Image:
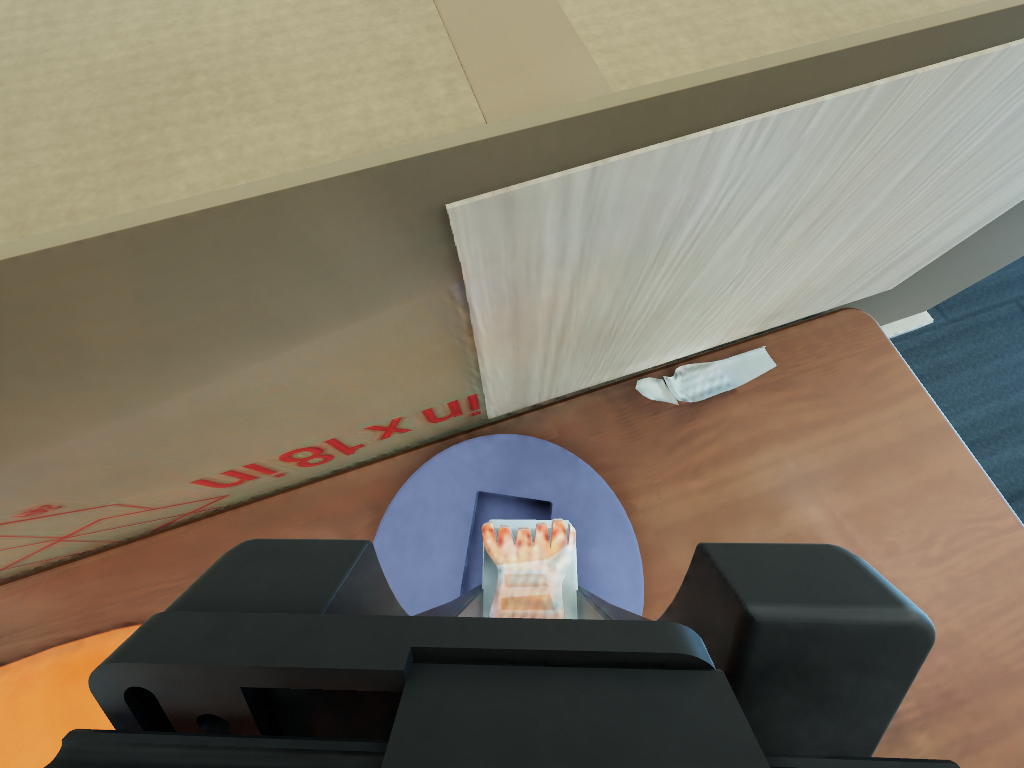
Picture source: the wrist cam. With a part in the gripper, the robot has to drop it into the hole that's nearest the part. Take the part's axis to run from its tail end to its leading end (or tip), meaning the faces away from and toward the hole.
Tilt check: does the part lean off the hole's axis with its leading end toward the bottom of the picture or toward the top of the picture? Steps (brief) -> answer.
Leading end at x=529, y=601
10 mm back along its center line: x=529, y=611
If it were straight, that would be at x=530, y=608
The difference has a component of 2.3 px toward the bottom of the picture
At about 2.84 px/mm, that's 2.3 / 2.84 = 0.8 mm
Its tail end leans asin(0.8 / 10) = 5° that way, so its leading end points toward the top of the picture
So: Up

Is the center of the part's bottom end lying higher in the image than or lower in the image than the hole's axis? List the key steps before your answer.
Leading end at x=529, y=601, hole at x=504, y=571
Gap along the axis ≈ 17.0 mm
Pushed straight in, it lands at x=528, y=591
Its miss has a component of 19.7 px toward the bottom of the picture
Scale that way ≈ 2.32 px/mm
Offset = 19.7 / 2.32 = 8.5 mm
So: Lower

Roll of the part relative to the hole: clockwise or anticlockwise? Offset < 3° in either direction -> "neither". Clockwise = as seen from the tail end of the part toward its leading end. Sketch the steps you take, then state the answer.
Across its leading end, its midline runs from x=487, y=600 to x=571, y=602
Matched to the hole, that would run from x=488, y=594 to x=571, y=608
So it's rolled about 8° anticlockwise
So: Anticlockwise
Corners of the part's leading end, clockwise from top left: x=489, y=519, x=568, y=519, x=575, y=694, x=486, y=691
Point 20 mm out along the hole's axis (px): x=503, y=581
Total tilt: 5°
